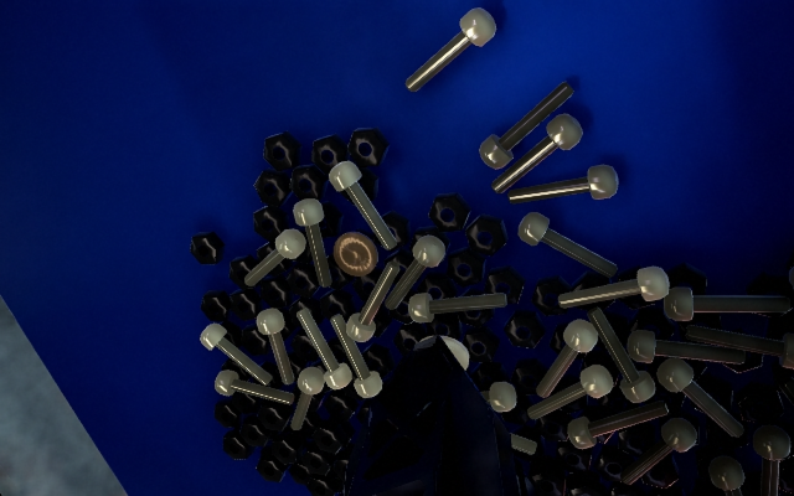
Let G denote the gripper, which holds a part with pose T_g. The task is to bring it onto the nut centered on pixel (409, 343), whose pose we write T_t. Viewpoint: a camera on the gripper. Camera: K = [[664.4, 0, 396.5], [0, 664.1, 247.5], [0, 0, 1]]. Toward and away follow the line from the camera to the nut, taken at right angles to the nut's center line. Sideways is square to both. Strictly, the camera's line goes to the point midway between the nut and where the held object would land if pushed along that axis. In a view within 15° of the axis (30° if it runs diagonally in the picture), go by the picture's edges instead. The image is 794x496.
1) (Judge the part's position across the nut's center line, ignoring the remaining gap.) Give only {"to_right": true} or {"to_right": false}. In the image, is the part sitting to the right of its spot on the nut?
{"to_right": true}
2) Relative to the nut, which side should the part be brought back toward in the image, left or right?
Left
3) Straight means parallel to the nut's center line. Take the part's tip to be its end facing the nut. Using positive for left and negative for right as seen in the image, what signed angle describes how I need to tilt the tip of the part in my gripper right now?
-13°
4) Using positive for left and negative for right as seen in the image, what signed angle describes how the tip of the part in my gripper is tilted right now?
13°
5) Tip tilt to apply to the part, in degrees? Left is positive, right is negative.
-13°
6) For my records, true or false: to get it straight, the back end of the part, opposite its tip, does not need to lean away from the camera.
True
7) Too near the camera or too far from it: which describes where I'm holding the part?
Too near the camera.
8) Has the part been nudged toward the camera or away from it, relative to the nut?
Toward it
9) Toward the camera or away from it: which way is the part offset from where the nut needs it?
Toward
